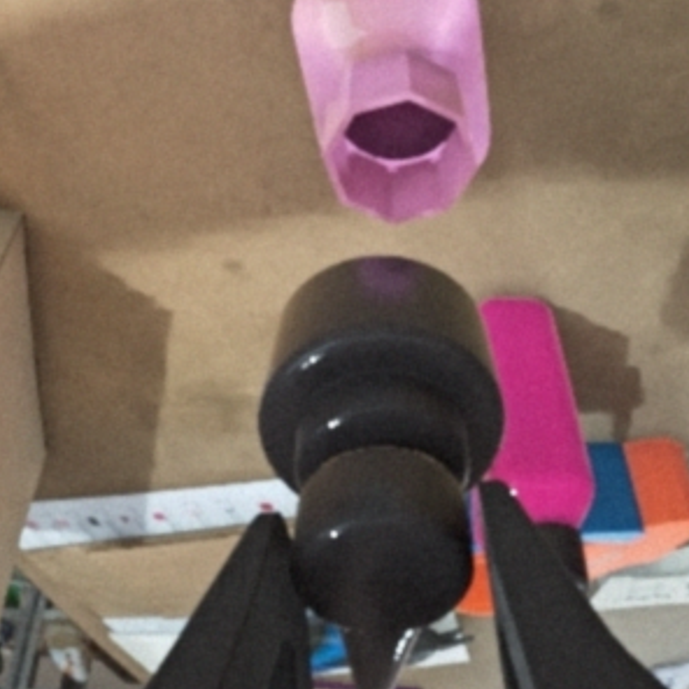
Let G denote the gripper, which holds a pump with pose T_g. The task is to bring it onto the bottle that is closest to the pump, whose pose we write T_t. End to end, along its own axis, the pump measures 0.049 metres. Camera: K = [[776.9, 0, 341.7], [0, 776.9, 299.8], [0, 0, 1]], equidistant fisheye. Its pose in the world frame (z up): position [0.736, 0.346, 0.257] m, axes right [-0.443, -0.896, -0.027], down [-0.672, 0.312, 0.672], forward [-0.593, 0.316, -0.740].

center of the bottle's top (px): (401, 161)
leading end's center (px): (380, 353)
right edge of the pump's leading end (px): (488, 349)
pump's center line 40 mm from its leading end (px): (382, 527)
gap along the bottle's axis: 37.0 mm
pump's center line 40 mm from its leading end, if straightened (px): (382, 573)
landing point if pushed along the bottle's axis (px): (379, 218)
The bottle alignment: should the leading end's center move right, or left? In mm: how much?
right, 4.7 mm
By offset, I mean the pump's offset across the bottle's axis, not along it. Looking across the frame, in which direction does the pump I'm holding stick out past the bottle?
To the left.
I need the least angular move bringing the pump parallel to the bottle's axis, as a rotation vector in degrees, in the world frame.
[-6, -13, 0]
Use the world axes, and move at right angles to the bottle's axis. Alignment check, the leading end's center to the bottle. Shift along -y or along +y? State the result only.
-y
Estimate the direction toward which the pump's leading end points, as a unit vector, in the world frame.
[-0.22, 0.10, -0.97]
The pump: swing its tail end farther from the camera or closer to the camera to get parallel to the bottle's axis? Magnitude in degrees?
farther, 14°
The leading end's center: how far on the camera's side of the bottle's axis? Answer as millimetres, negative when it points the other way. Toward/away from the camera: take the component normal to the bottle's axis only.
-13.1
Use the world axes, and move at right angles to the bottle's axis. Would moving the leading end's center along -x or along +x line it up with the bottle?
+x
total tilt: 14°
